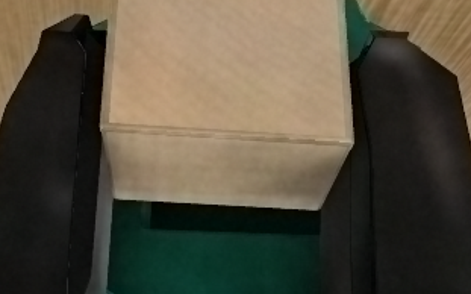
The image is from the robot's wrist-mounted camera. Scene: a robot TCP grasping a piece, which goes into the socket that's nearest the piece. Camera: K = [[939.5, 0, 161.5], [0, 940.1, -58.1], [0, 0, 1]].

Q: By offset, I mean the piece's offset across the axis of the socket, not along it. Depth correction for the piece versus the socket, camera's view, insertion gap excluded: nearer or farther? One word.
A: farther
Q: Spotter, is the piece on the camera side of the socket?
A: Yes
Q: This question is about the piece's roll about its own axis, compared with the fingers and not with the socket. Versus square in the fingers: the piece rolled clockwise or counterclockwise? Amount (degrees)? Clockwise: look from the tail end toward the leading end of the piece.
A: 0 degrees
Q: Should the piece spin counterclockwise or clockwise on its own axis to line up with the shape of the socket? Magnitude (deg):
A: 0 degrees
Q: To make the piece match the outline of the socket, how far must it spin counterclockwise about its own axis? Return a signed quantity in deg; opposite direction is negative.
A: 0
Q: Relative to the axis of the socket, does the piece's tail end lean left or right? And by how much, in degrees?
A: 4 degrees right
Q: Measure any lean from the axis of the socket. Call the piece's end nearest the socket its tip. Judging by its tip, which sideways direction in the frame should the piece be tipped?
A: Right
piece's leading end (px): (217, 109)
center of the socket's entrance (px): (237, 141)
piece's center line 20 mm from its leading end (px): (226, 55)
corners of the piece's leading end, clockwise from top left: (124, 18), (315, 28), (322, 212), (109, 200)
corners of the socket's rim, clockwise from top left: (150, 58), (328, 61), (336, 235), (139, 228)
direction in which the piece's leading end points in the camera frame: [-0.01, 0.52, 0.85]
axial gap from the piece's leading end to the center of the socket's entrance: 19.0 mm
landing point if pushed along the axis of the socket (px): (219, 151)
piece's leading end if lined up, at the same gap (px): (238, 99)
